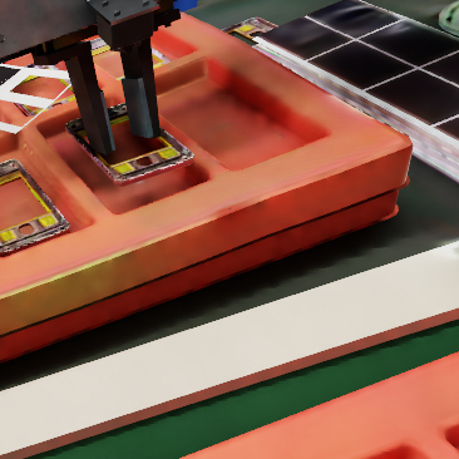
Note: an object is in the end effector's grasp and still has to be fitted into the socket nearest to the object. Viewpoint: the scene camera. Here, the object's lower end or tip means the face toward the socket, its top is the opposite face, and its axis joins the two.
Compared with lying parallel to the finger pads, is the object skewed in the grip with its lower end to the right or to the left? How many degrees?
Unclear from this view: probably between 16° left and 23° right. I'd look again from closer, or from another side.
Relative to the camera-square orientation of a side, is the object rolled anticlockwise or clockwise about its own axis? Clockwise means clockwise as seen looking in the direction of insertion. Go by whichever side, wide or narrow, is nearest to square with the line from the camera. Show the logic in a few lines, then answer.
Across its lower end, its midline runs from [88, 156] to [160, 132]
Square to the camera, that would run from [86, 150] to [164, 138]
So it's rolled about 21° anticlockwise
Answer: anticlockwise
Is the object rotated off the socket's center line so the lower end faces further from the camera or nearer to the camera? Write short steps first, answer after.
If it were straight, the object would be seen about 56° from end-on
It's seen about 61° from end-on
Its top leans 61 - 56 = 5° further from the camera, so its lower end points nearer to the camera
Answer: nearer
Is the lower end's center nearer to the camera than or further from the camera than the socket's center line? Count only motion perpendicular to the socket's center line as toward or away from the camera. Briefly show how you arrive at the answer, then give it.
Lower end at [124, 144], socket at [114, 148]
Gap along the axis ≈ 6.0 mm
Pushed straight in, it lands at [124, 152]
Its miss has a component of 5.3 px nearer to the camera
Scale that way ≈ 0.84 px/mm
Offset = 5.3 / 0.84 = 6.3 mm
Answer: nearer
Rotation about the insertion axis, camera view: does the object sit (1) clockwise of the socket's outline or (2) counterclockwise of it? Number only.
1
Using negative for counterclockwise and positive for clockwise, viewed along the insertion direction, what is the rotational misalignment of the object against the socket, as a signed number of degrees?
+5°
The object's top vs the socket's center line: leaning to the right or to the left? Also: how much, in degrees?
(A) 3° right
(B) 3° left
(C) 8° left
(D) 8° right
B
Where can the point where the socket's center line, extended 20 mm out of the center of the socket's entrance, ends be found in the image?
[113, 122]
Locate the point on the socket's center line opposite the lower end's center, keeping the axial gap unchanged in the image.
[113, 140]
